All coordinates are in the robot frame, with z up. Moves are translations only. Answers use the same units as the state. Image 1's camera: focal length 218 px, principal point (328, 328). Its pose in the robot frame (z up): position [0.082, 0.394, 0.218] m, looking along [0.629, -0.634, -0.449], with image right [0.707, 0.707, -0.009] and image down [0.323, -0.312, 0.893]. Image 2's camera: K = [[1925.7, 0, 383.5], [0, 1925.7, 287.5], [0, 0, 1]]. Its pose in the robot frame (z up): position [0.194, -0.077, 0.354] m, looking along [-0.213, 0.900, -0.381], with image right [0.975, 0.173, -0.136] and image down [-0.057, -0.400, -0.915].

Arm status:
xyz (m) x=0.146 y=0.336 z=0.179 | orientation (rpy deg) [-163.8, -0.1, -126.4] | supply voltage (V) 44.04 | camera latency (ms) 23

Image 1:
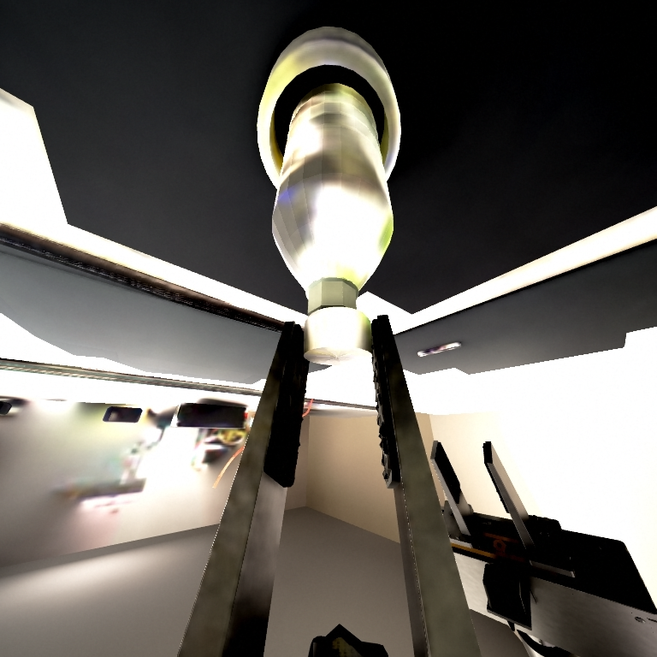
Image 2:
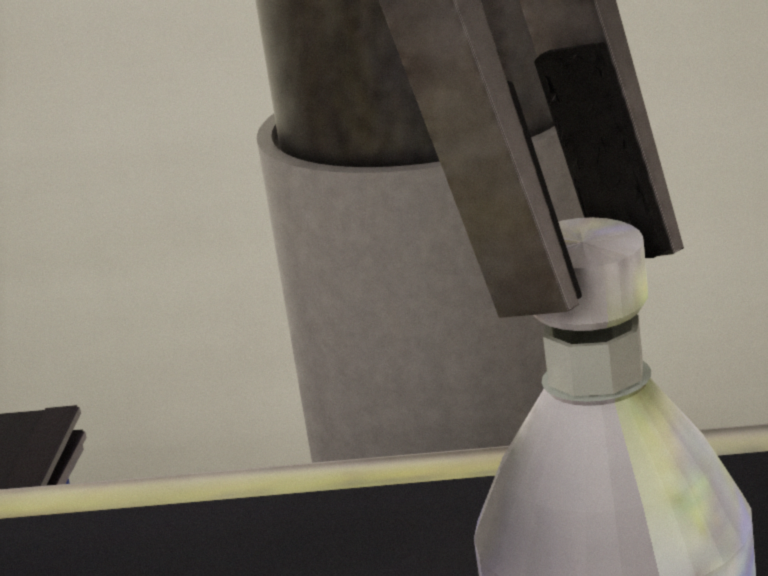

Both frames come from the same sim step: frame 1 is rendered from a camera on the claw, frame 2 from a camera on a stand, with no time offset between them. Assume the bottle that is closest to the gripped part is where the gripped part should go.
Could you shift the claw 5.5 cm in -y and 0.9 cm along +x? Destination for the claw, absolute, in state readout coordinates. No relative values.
x=0.155 y=0.281 z=0.179
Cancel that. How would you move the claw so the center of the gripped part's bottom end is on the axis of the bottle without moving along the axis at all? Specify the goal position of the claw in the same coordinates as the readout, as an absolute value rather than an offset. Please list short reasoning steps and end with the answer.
Now at x=0.146 y=0.336 z=0.179
Move by x=0.001 y=-0.004 z=0.000
x: 0.146 + 0.001 = 0.147
y: 0.336 - 0.004 = 0.332
z: 0.179 + 0.000 = 0.179
Final answer: x=0.147 y=0.332 z=0.179
